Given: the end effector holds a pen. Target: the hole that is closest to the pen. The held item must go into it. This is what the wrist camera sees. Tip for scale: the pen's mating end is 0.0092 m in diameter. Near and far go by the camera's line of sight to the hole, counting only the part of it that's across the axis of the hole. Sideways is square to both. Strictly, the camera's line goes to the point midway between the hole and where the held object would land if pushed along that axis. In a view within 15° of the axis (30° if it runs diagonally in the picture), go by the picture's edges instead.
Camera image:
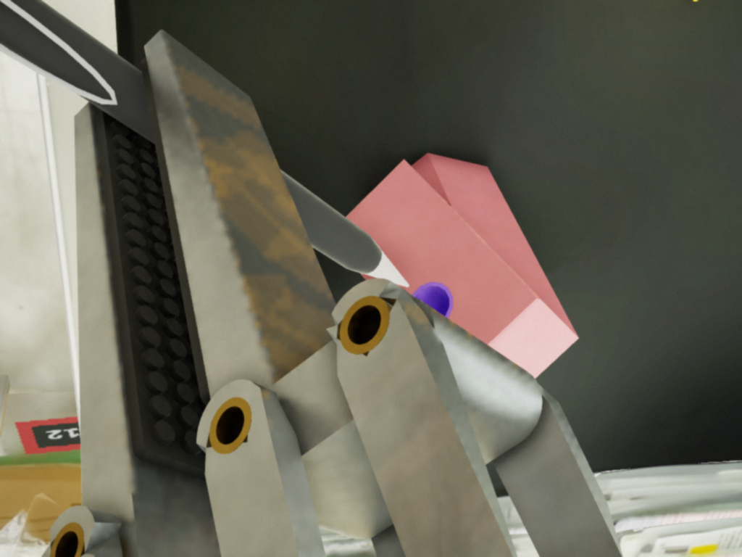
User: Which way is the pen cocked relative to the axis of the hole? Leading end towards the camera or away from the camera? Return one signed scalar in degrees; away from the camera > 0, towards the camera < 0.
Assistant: -12
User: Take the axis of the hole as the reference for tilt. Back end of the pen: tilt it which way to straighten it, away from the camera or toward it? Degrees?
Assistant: Toward the camera, 12°
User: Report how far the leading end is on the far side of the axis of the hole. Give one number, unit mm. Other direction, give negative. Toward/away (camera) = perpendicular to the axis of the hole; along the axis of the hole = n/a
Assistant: -2.3
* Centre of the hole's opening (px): (430, 305)
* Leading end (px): (408, 285)
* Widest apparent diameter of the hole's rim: 41 px
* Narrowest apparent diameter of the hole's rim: 35 px
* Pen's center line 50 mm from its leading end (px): (260, 185)
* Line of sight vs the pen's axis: 44°
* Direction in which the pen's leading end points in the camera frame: [0.61, 0.40, 0.69]
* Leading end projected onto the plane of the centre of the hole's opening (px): (438, 308)
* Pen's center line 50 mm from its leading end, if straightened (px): (293, 199)
